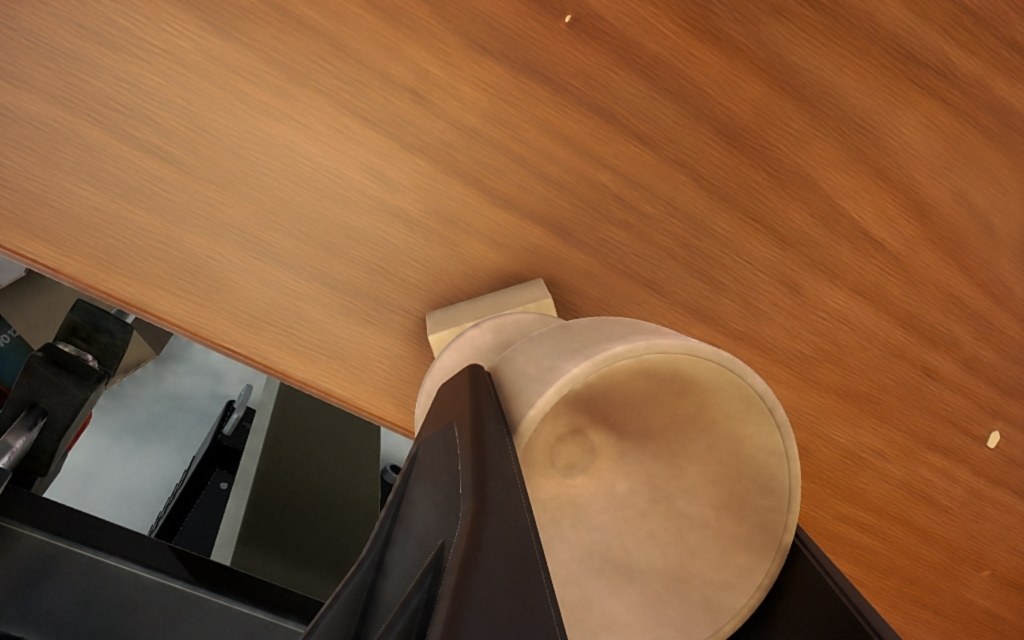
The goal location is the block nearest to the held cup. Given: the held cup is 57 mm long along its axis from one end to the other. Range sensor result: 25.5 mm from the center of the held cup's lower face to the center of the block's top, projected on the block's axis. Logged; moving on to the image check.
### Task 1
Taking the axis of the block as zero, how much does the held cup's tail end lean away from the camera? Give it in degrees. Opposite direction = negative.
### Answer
-10.0
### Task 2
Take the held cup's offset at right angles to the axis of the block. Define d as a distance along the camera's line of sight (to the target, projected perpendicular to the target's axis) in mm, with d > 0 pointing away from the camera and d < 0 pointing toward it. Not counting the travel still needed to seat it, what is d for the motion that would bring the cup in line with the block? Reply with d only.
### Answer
2.9
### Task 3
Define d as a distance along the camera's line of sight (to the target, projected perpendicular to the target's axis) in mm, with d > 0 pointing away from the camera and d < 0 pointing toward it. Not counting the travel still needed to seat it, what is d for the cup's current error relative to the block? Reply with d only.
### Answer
-2.9
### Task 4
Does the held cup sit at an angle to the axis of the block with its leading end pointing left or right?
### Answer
Left
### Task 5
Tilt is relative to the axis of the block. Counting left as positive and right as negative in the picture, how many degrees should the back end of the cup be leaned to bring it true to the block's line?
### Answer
14.1°
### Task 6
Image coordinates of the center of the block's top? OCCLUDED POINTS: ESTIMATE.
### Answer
(507, 372)
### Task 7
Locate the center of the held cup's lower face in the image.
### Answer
(516, 414)
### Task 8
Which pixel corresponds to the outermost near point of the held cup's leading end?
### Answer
(482, 317)
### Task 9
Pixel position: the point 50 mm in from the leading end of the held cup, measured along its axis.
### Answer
(630, 496)
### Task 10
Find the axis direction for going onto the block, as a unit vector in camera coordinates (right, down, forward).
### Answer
[-0.13, -0.36, 0.92]
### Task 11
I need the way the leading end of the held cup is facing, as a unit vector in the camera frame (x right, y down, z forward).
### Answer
[-0.32, -0.12, 0.94]
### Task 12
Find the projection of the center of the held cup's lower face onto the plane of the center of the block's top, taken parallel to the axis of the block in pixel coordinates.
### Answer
(500, 362)
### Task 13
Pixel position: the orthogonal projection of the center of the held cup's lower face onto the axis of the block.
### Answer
(523, 425)
